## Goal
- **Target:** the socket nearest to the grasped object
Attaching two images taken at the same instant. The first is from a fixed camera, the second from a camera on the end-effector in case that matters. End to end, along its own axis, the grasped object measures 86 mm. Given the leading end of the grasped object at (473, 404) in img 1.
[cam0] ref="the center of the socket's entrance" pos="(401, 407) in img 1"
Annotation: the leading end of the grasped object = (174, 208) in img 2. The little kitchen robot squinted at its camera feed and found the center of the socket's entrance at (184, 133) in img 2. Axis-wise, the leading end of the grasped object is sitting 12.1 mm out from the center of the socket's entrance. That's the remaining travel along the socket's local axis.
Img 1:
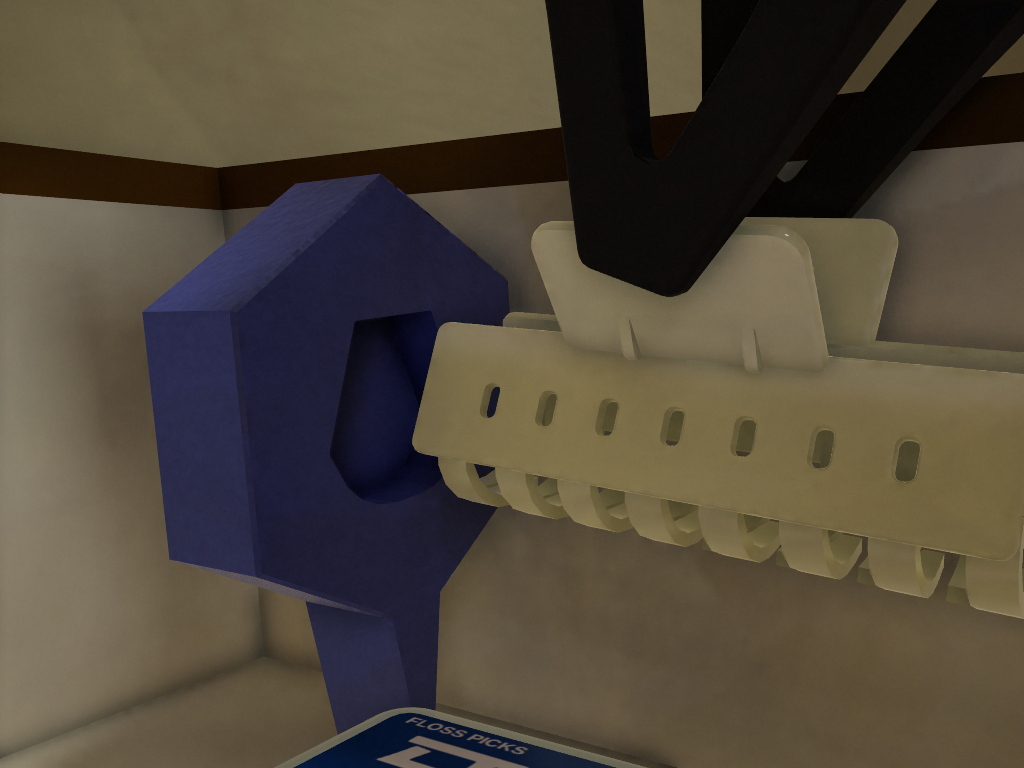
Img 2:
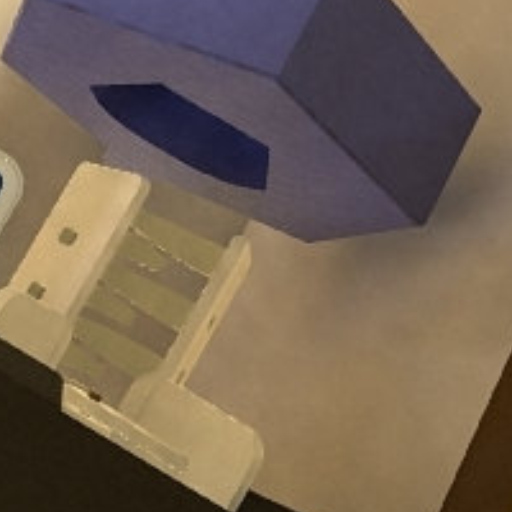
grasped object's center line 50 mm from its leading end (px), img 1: (757, 445)
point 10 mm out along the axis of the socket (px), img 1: (447, 410)
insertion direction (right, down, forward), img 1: [-0.82, -0.03, 0.58]
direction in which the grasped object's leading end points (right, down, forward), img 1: [-0.82, -0.10, 0.57]
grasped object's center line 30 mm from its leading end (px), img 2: (82, 368)
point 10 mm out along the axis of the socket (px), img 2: (156, 184)
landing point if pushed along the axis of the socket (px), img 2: (208, 146)
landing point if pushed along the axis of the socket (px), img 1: (418, 401)
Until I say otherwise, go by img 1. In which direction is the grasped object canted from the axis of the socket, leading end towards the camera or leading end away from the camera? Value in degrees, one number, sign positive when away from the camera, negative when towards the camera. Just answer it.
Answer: -1
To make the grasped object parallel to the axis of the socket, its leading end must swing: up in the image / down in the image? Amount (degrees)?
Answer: down, 4°
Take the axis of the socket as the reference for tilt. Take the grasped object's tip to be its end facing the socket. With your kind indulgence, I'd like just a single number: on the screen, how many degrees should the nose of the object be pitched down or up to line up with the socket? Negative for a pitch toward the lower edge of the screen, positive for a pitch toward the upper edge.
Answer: -4°
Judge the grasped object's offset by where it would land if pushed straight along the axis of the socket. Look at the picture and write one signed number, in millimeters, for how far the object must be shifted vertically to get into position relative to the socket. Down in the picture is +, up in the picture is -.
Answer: +1.2 mm
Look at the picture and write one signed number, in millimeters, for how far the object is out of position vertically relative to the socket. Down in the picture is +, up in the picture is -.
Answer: -1.2 mm
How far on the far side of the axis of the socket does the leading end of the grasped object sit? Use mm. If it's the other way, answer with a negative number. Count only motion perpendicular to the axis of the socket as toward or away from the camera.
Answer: 4.2
